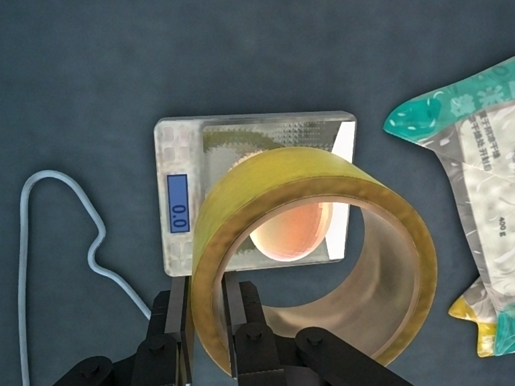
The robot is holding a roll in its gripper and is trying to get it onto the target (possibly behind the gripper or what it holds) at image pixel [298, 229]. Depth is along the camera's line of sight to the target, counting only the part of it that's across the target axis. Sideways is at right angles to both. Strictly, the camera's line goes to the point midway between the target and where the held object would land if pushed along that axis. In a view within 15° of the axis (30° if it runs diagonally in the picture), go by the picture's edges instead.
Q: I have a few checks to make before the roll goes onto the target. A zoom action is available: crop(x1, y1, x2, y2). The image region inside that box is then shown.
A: crop(170, 80, 440, 350)
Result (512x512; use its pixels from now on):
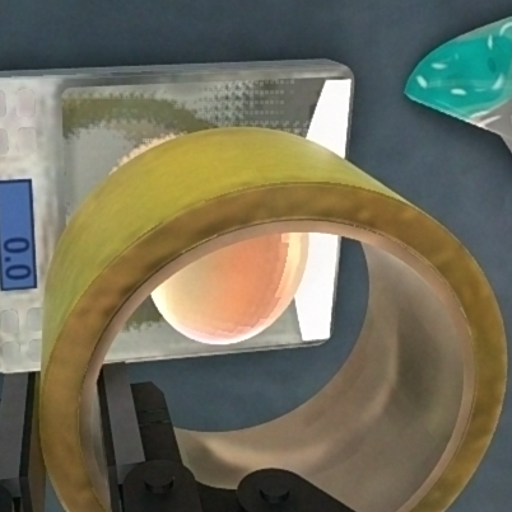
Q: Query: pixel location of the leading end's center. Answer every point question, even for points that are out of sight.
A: (229, 306)
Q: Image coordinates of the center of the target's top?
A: (243, 283)
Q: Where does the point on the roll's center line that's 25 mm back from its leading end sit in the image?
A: (251, 350)
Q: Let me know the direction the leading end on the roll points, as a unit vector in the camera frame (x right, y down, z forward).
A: [-0.14, -0.31, 0.94]
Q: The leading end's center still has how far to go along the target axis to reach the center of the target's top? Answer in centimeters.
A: 0.4 cm
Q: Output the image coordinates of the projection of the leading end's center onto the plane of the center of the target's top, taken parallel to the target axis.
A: (226, 301)
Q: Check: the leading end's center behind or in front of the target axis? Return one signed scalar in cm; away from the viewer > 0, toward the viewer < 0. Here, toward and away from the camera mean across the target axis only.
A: 0.2
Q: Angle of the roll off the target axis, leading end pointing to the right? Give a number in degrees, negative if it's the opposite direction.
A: 0
